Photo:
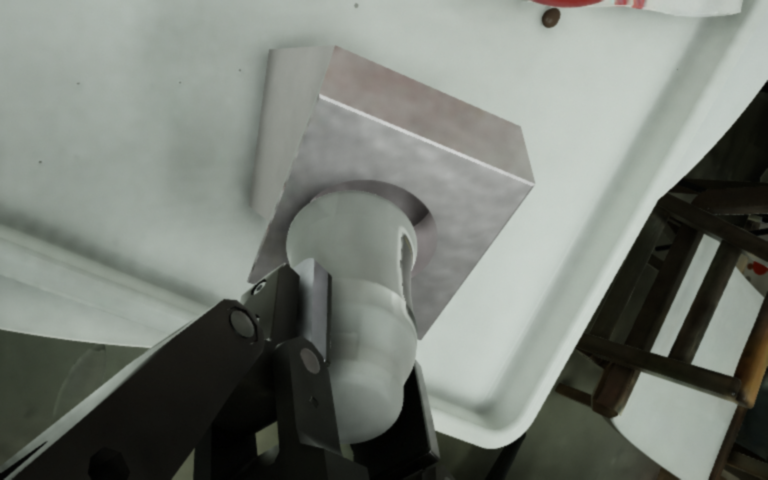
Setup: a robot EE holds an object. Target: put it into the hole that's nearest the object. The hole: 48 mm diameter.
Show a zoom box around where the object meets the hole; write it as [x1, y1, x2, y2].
[170, 10, 640, 480]
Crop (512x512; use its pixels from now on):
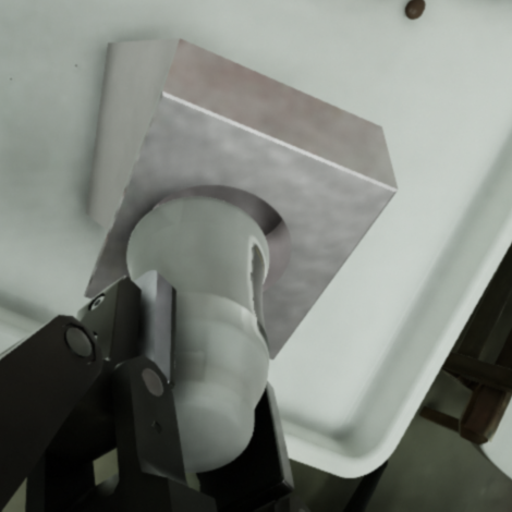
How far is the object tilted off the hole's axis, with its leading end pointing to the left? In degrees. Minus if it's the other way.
+4
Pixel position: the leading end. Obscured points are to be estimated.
(198, 257)
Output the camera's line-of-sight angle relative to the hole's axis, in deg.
40°
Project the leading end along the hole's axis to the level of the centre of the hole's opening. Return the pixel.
(200, 246)
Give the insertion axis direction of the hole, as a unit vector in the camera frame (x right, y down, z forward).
[0.06, -0.63, 0.77]
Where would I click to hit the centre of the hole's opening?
(216, 248)
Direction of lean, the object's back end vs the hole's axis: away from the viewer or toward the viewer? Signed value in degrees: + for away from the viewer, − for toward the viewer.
-6
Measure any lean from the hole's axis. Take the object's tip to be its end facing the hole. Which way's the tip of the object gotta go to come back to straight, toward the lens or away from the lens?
Toward
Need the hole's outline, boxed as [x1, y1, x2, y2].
[141, 184, 291, 302]
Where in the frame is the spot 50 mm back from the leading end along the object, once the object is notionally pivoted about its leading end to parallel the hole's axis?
(177, 385)
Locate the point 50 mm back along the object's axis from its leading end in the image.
(192, 372)
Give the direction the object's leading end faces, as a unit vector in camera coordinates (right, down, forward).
[-0.02, -0.55, 0.83]
